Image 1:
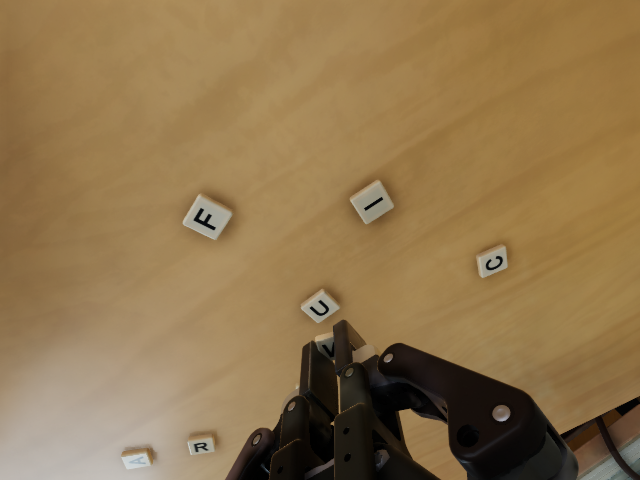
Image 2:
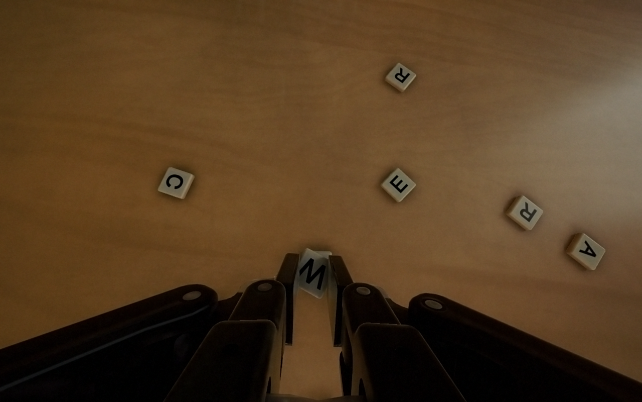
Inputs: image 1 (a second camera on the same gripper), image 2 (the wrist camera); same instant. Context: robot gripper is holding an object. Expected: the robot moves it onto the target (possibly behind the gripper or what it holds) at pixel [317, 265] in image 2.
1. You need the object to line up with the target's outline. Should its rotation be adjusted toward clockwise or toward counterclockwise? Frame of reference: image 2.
It should be adjusted toward counterclockwise.
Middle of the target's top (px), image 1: [321, 308]
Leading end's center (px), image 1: [334, 342]
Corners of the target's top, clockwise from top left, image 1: [299, 308], [324, 291], [341, 308], [318, 324]
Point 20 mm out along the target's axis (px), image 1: [327, 331]
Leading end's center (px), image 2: [313, 272]
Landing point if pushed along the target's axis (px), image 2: [313, 266]
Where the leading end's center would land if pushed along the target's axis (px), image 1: [323, 305]
